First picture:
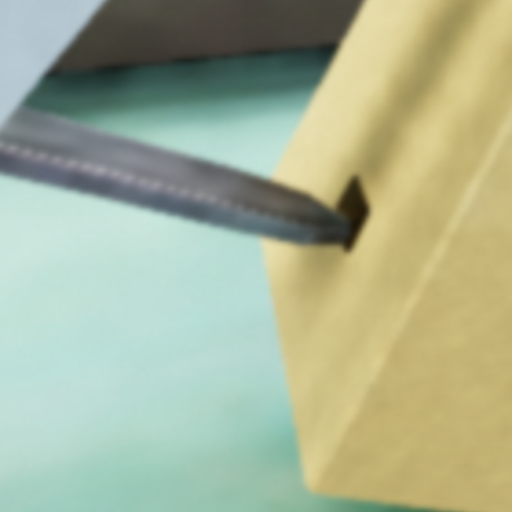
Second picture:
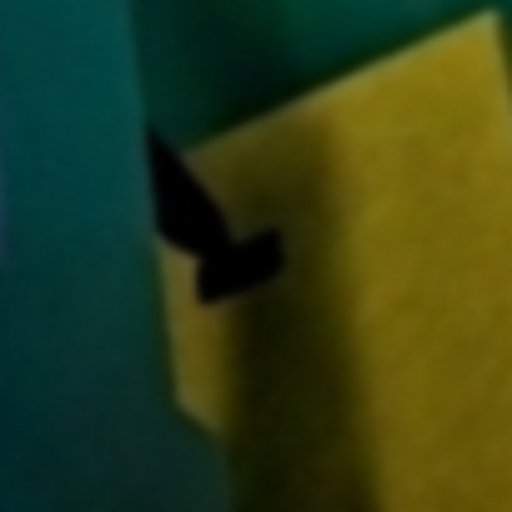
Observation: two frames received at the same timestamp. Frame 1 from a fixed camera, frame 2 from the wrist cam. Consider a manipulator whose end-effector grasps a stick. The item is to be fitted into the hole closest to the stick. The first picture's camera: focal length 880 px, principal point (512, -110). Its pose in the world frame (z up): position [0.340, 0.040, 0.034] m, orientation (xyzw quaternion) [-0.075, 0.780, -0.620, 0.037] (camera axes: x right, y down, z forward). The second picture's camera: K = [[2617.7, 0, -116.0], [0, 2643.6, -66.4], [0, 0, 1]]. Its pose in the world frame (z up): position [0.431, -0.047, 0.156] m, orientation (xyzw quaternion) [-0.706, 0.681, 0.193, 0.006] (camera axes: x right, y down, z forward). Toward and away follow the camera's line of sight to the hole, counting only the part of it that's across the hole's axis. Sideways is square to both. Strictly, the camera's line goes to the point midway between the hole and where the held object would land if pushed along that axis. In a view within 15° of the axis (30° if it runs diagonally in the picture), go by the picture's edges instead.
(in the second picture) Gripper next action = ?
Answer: Roll the stick 14° counterclockwise, as seen from its rear end. Move the stick 2 mm closer to the camera. Then slide it straight in.
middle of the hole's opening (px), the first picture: (351, 212)
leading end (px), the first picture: (346, 231)
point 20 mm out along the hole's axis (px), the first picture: (117, 144)
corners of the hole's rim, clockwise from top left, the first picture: (355, 170), (371, 213), (347, 258), (332, 212)
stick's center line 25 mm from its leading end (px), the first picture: (36, 149)
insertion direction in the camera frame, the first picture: [0.80, 0.42, 0.43]
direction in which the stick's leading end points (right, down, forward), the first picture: [0.80, 0.41, 0.43]
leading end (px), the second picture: (224, 260)
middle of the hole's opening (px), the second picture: (238, 267)
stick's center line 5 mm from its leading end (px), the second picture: (187, 216)
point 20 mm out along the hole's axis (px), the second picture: (83, 87)
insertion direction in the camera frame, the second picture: [0.57, 0.64, 0.52]
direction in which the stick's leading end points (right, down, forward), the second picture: [0.57, 0.65, 0.51]
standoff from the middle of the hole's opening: 0 mm
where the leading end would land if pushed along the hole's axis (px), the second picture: (224, 260)
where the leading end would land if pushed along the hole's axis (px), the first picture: (346, 231)
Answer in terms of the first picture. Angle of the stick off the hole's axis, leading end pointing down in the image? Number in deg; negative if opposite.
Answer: -1
